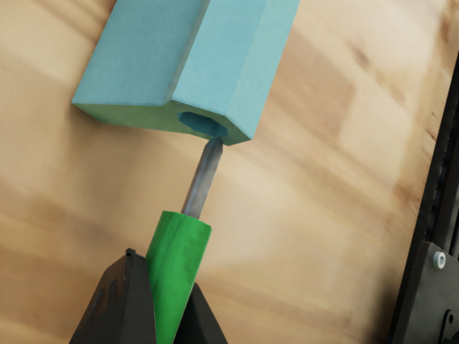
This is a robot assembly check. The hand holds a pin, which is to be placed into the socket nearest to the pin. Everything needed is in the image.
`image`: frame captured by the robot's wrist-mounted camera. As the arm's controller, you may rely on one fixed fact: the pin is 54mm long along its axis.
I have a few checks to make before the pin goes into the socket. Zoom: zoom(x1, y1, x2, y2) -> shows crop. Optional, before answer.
zoom(70, 60, 320, 310)
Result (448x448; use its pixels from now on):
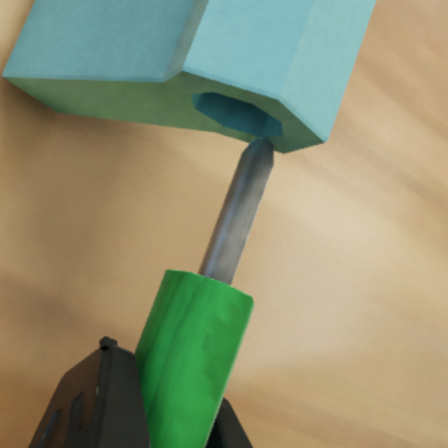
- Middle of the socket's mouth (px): x=237, y=115
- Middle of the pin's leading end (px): x=264, y=141
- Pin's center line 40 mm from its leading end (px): x=170, y=398
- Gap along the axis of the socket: 0.6 mm
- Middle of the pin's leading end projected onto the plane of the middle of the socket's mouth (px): x=265, y=137
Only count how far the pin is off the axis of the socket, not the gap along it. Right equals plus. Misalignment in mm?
5.0 mm
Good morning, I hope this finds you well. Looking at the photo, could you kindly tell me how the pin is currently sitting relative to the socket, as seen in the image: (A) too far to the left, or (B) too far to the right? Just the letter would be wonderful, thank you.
B
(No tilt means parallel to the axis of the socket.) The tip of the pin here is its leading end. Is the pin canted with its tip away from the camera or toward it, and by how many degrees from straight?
Tip away from the camera, 2°
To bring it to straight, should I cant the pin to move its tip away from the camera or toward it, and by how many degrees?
Tip toward the camera, 2°
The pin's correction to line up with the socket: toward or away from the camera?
Toward
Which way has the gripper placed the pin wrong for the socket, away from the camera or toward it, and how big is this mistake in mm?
Away from the camera, 5.2 mm.
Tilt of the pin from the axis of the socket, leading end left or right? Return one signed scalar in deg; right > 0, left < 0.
0
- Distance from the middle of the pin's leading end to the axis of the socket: 7.2 mm
